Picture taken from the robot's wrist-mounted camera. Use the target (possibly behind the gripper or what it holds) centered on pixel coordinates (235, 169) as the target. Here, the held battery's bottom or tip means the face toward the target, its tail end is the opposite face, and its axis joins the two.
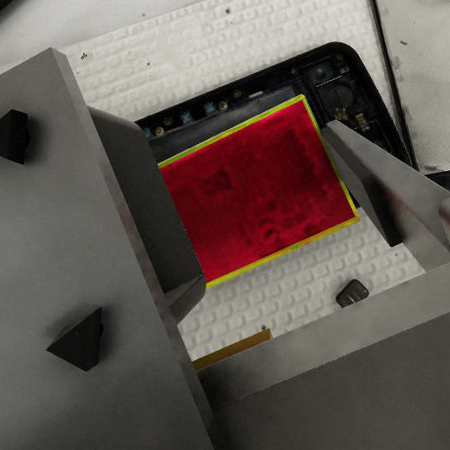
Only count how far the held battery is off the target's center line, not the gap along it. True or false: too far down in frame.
True
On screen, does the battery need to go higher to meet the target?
Yes
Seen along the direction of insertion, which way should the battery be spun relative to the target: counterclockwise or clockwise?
It should be spun clockwise.
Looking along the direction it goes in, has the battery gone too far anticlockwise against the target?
Yes
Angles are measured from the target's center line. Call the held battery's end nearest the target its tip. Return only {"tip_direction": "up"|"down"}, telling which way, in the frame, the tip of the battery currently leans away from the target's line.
{"tip_direction": "up"}
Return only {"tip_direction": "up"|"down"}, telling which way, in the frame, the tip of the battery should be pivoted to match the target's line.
{"tip_direction": "down"}
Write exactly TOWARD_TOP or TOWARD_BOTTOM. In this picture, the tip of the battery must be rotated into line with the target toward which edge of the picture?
TOWARD_BOTTOM
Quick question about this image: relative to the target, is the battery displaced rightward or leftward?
It's displaced leftward.
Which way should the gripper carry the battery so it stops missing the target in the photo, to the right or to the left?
It should carry it to the right.
